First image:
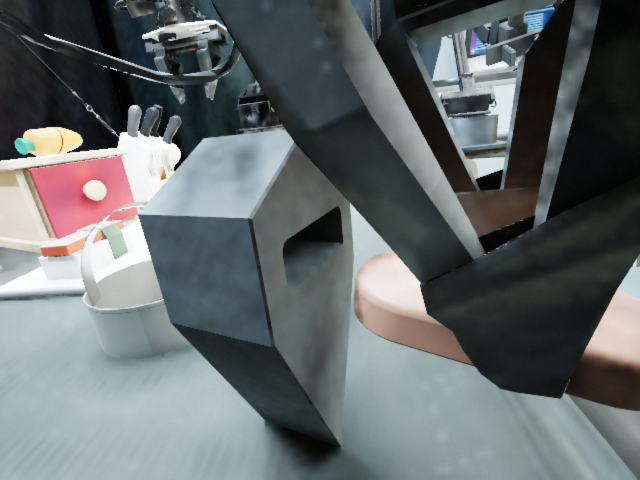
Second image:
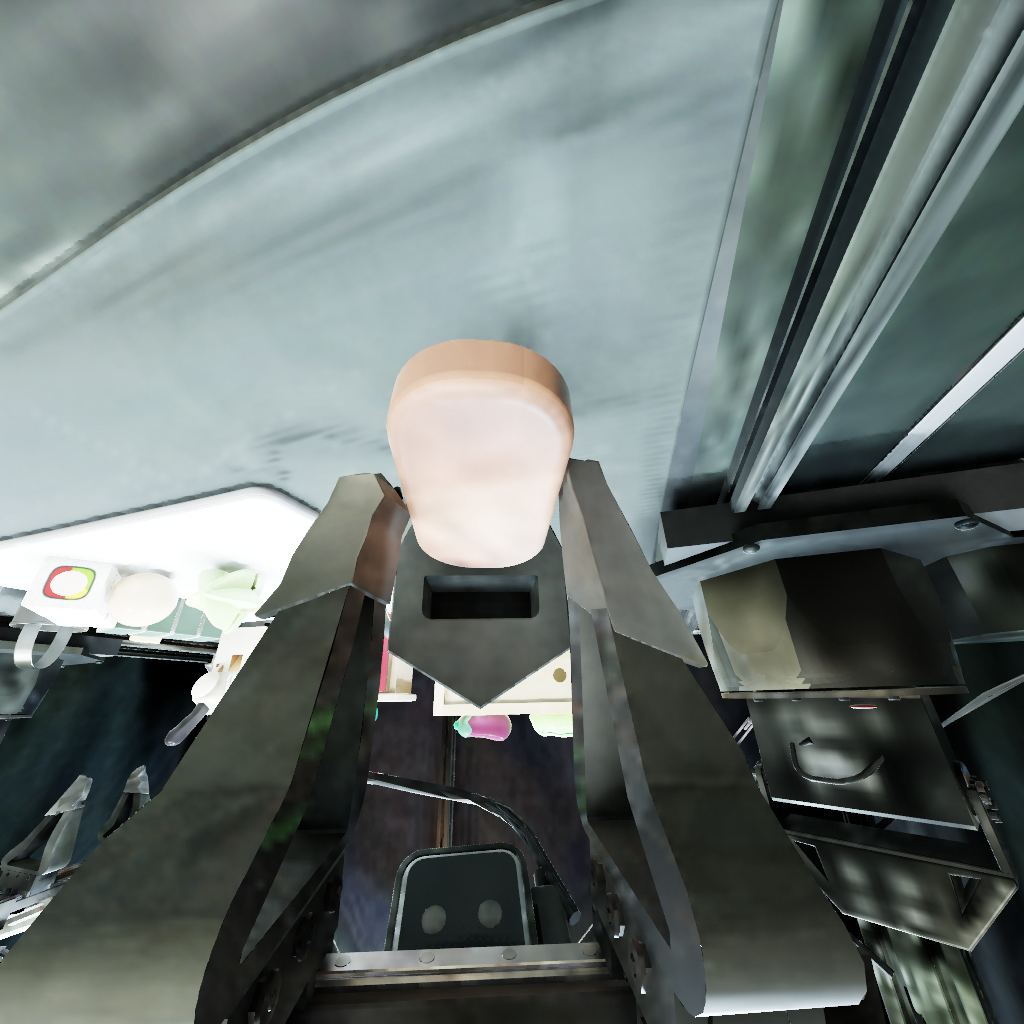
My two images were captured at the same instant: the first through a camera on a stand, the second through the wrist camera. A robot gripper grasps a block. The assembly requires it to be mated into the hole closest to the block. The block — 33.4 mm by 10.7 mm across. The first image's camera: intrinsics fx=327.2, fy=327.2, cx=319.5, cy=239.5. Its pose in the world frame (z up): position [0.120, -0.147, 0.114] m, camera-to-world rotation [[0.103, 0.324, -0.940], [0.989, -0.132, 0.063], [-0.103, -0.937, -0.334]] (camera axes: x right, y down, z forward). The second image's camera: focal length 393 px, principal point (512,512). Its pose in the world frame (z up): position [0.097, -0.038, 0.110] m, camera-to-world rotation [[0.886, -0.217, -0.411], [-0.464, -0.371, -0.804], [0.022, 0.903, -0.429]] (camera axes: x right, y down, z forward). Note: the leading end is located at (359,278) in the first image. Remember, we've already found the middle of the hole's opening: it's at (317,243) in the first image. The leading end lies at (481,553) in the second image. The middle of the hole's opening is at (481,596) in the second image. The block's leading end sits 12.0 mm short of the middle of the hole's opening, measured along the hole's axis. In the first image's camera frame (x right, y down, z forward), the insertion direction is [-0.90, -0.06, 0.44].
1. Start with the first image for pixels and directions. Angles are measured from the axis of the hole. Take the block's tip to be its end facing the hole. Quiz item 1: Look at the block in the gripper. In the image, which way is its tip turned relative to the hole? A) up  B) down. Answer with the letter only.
A
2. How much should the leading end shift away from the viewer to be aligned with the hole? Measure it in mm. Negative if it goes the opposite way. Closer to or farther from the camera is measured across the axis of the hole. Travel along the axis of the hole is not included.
-4.3
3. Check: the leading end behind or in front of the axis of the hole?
Behind
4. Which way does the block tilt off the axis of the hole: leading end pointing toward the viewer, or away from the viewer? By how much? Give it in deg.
Toward, 3°
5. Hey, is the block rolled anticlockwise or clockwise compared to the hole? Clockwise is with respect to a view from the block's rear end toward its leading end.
Clockwise
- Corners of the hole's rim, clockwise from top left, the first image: (281,243), (340,204), (343,243), (288,294)
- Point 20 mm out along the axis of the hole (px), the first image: (386,248)
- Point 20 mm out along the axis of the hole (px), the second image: (481,578)
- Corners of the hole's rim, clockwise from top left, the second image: (424,575), (537,575), (540,617), (420,619)
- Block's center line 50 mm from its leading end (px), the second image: (482,436)
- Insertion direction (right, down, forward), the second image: [-0.07, 0.43, 0.90]
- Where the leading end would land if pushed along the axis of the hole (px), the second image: (481,566)
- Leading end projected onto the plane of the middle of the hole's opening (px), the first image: (321,274)
